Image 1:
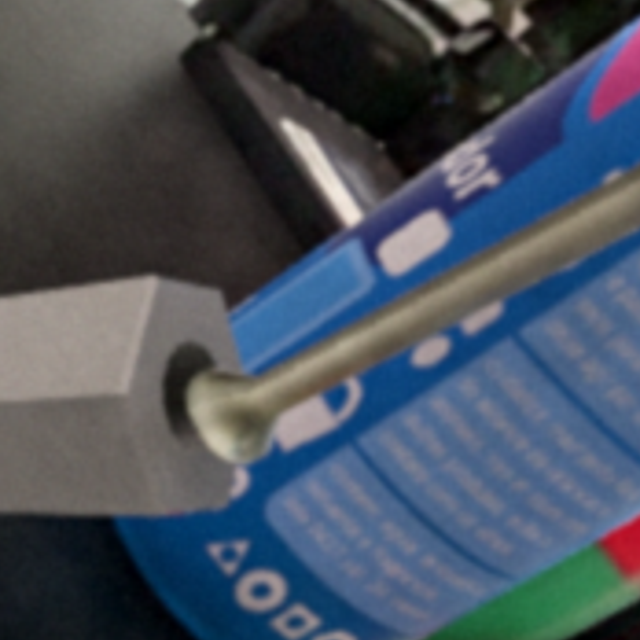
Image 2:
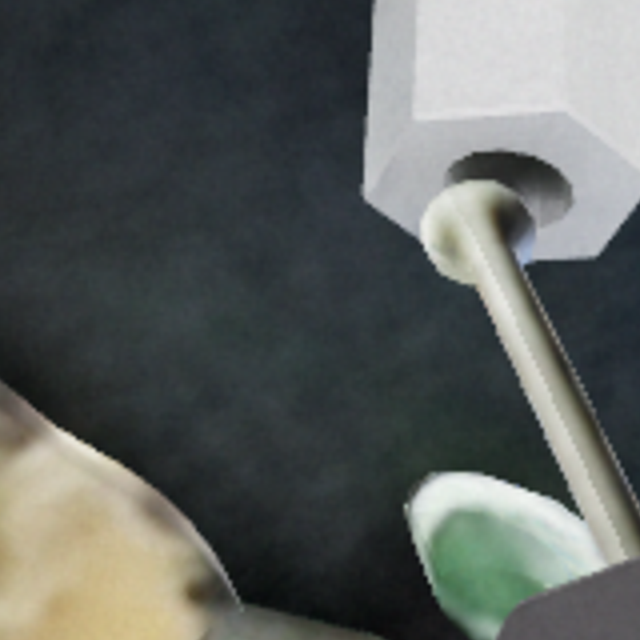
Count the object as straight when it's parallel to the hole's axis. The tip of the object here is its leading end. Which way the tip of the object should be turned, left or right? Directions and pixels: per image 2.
It should be turned to the right.
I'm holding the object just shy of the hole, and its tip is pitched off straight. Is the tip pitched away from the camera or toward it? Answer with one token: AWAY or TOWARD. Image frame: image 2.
AWAY
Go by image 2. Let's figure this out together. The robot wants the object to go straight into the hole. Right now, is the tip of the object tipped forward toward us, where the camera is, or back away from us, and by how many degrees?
Back away from us, 17.6 degrees.
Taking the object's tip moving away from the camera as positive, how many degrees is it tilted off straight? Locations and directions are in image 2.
17.6°
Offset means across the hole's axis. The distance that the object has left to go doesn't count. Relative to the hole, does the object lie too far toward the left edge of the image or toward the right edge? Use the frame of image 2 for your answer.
It lies too far toward the left edge.
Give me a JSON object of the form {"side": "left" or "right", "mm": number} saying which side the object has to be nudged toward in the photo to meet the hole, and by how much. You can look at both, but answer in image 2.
{"side": "right", "mm": 2.1}
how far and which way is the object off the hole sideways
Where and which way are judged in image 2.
2.1 mm left
